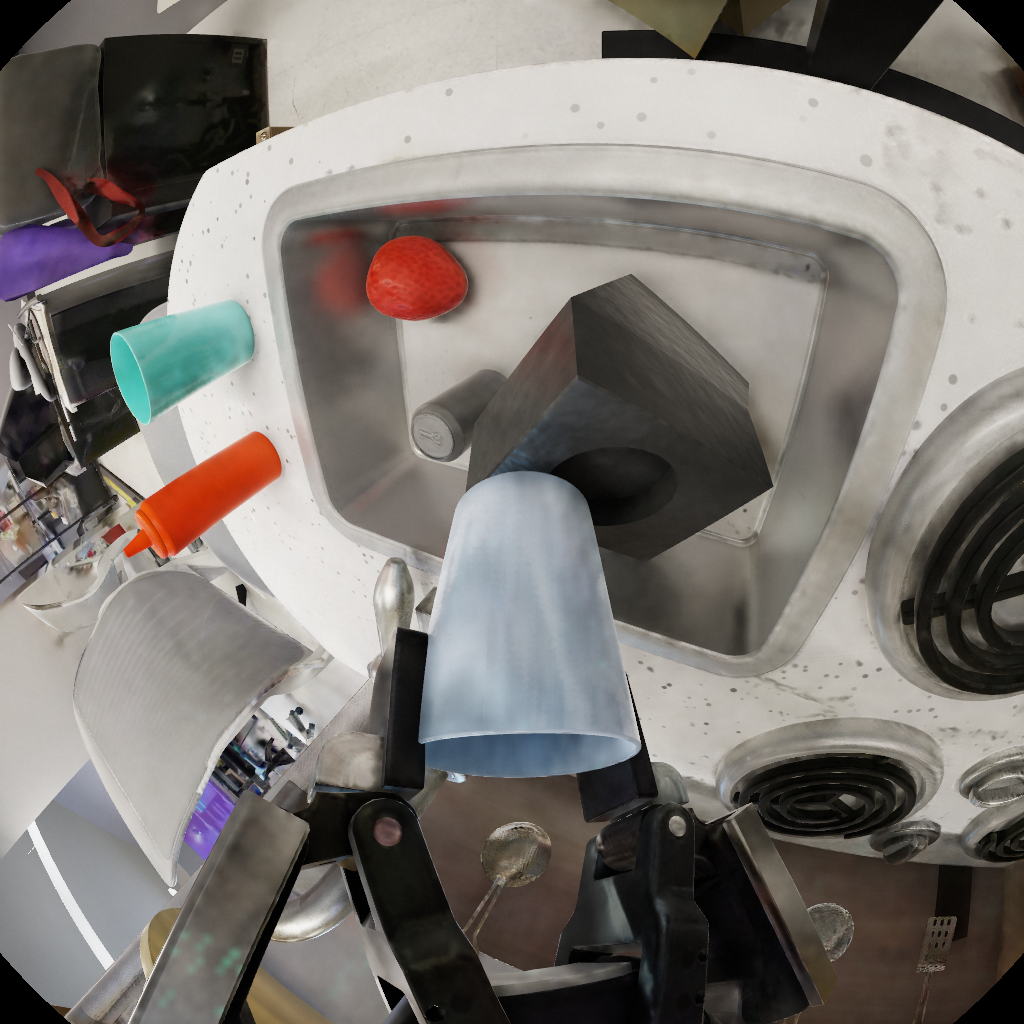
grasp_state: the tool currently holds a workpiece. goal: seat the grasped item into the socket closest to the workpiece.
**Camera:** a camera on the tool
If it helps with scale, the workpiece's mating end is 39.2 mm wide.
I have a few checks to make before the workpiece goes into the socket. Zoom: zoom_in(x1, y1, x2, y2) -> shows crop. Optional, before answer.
zoom_in(280, 320, 870, 910)
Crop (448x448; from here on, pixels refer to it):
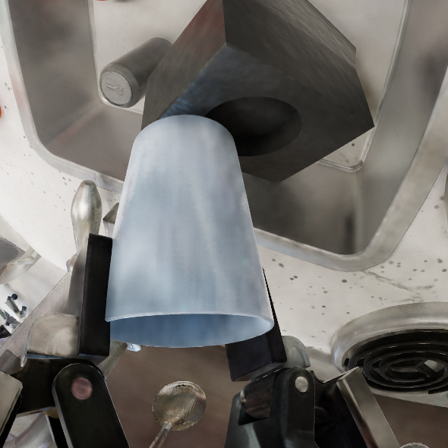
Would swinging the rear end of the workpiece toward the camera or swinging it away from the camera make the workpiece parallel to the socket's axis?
Away
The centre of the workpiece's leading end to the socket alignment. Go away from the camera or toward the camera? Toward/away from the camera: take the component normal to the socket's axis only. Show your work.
Leading end at (183, 150), socket at (251, 129)
Gap along the axis ≈ 13.1 mm
Pushed straight in, it lands at (185, 121)
Its miss has a component of 9.6 px toward the camera
Scale that way ≈ 1.49 px/mm
Offset = 9.6 / 1.49 = 6.4 mm
Answer: Away
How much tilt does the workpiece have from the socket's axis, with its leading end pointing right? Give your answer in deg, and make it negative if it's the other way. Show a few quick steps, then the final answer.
Leading end at (183, 150)
50 mm back along its center line: (188, 282)
If it were straight, that would be at (177, 289)
The difference has a component of 13.6 px right
At about 3.37 px/mm, that's 13.6 / 3.37 = 4.0 mm
Its rear end leans asin(4.0 / 50) = 5° that way, so its leading end points left
Answer: -5
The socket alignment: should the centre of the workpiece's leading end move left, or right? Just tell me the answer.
Right
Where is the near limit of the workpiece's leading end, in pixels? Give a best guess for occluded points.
(177, 112)
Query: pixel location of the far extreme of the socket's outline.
(248, 156)
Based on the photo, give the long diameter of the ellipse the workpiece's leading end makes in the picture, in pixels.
103
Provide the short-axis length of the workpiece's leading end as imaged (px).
68
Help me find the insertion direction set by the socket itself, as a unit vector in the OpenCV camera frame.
[0.05, -0.85, 0.53]
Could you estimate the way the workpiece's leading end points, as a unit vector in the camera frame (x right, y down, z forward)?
[-0.01, -0.74, 0.67]
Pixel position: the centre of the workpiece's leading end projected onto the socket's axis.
(253, 158)
